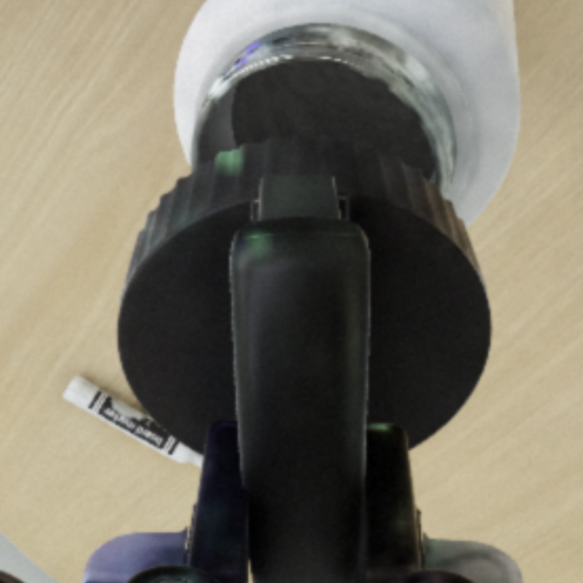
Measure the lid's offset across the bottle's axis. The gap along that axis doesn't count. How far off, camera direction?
11.1 mm too far from the camera.
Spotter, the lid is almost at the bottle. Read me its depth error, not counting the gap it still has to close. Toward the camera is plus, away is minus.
-11.1 mm
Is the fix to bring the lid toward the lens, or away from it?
Toward the lens, 11.1 mm.
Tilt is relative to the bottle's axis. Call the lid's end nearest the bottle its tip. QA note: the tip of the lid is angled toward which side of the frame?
Left
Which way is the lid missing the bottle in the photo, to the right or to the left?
It's missing it to the right.
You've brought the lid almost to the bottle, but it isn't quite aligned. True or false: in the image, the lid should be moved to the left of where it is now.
True
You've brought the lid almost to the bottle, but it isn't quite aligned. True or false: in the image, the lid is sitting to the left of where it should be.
False
